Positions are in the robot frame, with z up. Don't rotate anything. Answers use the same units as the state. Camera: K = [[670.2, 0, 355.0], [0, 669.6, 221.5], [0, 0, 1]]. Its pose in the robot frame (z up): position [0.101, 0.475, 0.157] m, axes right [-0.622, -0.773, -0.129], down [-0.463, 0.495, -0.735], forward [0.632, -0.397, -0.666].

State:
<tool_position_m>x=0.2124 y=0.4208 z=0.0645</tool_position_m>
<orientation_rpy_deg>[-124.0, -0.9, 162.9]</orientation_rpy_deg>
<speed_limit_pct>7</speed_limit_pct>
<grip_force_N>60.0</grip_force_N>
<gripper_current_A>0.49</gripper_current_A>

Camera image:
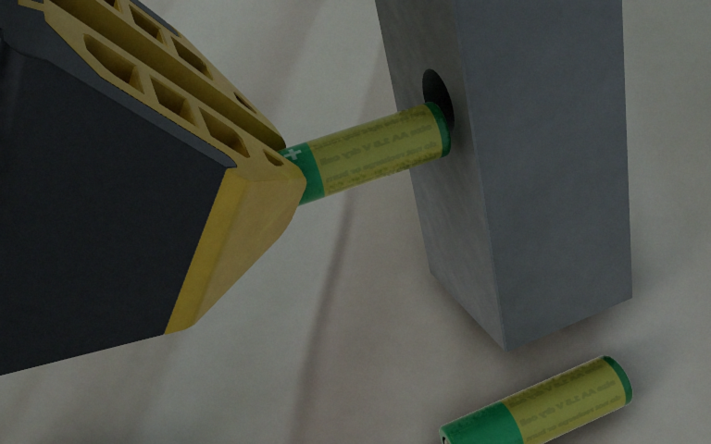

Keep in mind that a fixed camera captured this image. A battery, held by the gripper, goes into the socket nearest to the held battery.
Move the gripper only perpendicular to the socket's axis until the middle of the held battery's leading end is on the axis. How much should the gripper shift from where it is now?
x=0.0054 y=-0.0016 z=0.0031

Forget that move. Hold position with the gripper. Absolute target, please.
x=0.2124 y=0.4208 z=0.0645
